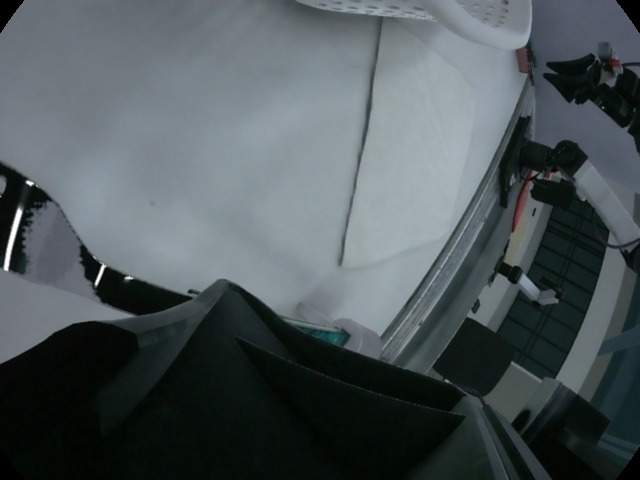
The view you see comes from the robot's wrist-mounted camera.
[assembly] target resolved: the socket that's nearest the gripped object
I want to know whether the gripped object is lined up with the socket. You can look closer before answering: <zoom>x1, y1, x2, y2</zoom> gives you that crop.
<zoom>280, 300, 380, 400</zoom>
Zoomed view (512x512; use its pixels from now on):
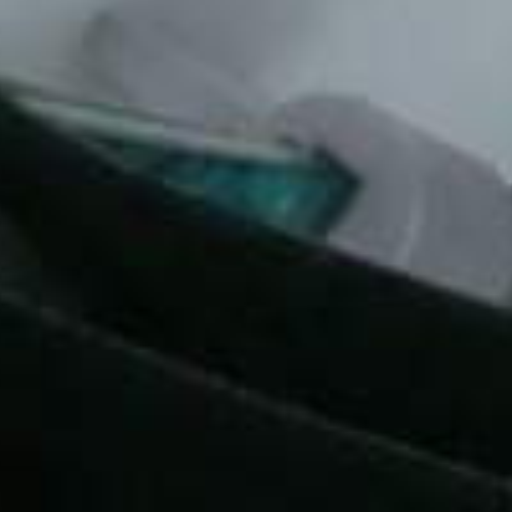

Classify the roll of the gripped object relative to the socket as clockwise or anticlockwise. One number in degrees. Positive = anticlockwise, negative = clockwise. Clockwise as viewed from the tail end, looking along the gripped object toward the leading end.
-3

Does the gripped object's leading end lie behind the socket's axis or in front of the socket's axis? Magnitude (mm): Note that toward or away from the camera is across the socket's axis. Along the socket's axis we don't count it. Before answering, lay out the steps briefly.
Leading end at (297, 193), socket at (312, 201)
Gap along the axis ≈ 7.6 mm
Pushed straight in, it lands at (323, 203)
Its miss has a component of 10.8 px toward the viewer
Scale that way ≈ 6.68 px/mm
Offset = 10.8 / 6.68 = 1.6 mm
Answer: In front, 1.6 mm

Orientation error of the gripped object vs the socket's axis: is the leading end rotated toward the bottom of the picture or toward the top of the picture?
Up

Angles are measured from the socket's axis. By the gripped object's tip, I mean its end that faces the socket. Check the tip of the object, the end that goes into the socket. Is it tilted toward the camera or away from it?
Away from it
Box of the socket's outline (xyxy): [260, 142, 367, 261]
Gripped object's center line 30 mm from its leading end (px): (192, 181)
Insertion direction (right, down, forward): [0.51, 0.47, 0.72]
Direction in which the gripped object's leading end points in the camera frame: [0.44, 0.37, 0.82]
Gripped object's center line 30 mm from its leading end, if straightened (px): (173, 146)
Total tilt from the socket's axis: 9 deg
